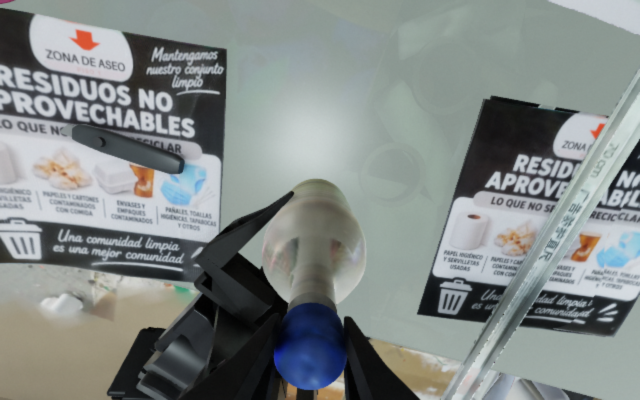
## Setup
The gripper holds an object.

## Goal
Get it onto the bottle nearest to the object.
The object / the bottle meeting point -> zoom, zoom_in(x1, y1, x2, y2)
zoom_in(270, 260, 390, 380)
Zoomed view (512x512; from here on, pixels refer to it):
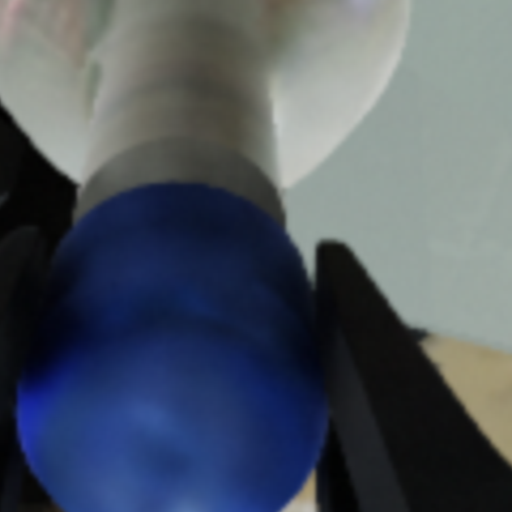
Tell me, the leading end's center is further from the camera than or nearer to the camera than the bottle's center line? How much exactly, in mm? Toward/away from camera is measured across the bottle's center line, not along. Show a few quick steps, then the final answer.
Leading end at (178,304), bottle at (179,229)
Gap along the axis ≈ 7.9 mm
Pushed straight on, it lands at (180,245)
Its miss has a component of 16.0 px further from the camera
Scale that way ≈ 7.36 px/mm
Offset = 16.0 / 7.36 = 2.2 mm
Answer: 2.2 mm further
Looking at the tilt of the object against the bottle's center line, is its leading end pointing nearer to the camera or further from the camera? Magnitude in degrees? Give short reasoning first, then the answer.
If it were straight, the object would be seen about 46° from end-on
It's seen about 40° from end-on
Its tail end leans 46 - 40 = 6° nearer to the camera, so its leading end points further from the camera
Answer: 6° further
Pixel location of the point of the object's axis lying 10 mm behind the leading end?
(173,384)
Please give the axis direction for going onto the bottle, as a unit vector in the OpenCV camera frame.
[0.00, -0.25, 0.97]
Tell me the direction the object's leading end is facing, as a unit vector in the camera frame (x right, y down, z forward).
[0.01, -0.15, 0.99]
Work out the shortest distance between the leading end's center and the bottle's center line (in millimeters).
2.2
